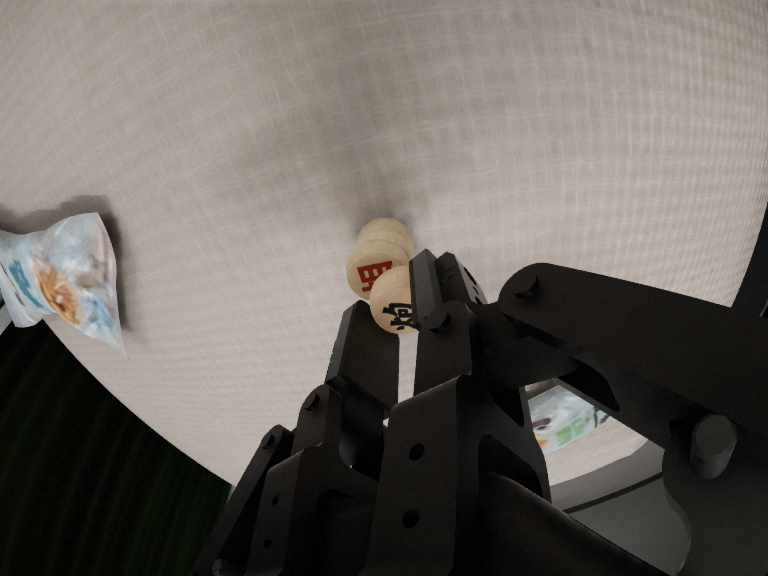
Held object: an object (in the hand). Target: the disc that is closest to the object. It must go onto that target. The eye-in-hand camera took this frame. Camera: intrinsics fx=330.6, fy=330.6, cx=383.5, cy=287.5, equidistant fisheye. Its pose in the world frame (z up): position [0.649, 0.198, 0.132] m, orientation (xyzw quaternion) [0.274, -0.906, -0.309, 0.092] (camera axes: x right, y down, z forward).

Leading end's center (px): (403, 291)
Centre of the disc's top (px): (377, 279)
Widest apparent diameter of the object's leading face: 66 px
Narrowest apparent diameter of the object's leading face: 51 px
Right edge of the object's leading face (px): (435, 289)
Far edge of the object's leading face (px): (403, 315)
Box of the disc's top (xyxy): [346, 252, 409, 303]
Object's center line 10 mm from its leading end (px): (407, 309)
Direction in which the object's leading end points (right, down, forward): [-0.07, -0.61, 0.79]
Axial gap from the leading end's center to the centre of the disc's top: 6.3 mm
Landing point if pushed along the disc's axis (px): (402, 280)
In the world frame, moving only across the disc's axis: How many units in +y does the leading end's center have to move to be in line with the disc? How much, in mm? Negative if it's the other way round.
4.6
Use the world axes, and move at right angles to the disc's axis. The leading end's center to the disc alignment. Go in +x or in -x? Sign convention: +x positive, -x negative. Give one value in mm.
8.0
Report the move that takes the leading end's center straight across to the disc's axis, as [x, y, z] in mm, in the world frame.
[8.0, 4.6, 0.0]
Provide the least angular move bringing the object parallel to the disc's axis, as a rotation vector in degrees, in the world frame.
[-2, 4, 0]
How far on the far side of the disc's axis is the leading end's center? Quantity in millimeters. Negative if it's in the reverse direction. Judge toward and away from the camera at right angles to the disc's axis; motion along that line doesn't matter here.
0.9
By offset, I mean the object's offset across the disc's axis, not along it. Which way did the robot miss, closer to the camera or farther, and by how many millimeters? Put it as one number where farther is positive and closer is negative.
+0.9 mm
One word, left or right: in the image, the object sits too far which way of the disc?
right
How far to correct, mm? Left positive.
9.2 mm
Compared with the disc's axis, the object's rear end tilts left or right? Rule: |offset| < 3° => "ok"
Right
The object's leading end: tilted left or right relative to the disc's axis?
Left
